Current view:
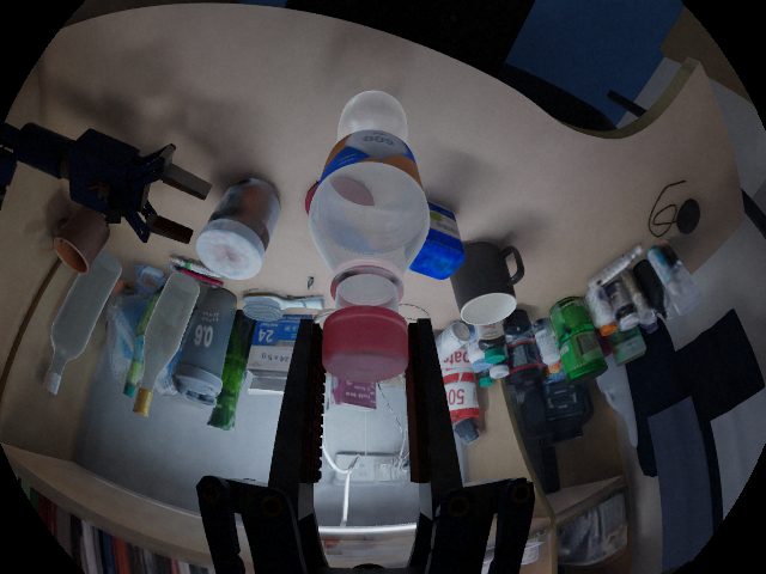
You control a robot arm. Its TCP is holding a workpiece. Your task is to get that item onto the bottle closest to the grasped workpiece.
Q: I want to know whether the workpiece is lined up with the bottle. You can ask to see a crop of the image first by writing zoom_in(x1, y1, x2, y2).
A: zoom_in(280, 260, 410, 390)
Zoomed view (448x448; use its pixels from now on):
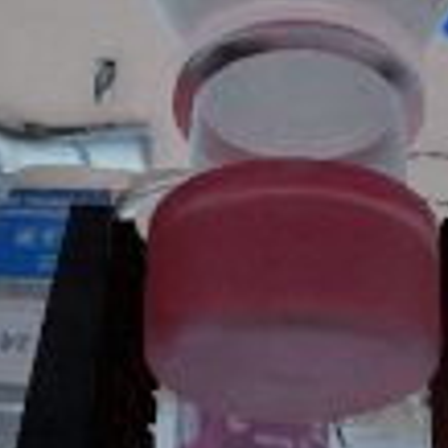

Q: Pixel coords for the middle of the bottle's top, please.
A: [296, 217]

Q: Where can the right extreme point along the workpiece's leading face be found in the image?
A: [437, 237]

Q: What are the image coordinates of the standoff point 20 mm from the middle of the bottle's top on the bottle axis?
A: [293, 377]

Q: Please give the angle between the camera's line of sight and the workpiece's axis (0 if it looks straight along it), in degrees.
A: 60

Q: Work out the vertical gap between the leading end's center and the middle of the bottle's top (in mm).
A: 5

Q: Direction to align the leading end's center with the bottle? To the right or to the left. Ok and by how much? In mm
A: 0 mm

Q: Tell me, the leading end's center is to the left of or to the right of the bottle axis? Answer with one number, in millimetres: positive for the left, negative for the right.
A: 0

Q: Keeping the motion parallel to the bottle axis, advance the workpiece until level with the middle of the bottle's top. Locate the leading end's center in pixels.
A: [294, 196]

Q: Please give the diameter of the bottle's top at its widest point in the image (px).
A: 224

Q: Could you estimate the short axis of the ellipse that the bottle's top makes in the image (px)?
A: 115

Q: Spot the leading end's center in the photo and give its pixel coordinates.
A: [293, 236]

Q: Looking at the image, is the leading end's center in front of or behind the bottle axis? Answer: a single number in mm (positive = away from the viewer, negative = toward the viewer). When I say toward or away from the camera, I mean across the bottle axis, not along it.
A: -5

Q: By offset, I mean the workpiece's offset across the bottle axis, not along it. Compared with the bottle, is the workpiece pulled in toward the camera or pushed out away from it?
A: Pulled in

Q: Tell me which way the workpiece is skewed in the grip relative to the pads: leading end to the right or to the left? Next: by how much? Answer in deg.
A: 0 degrees

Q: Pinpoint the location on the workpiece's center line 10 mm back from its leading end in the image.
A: [292, 318]
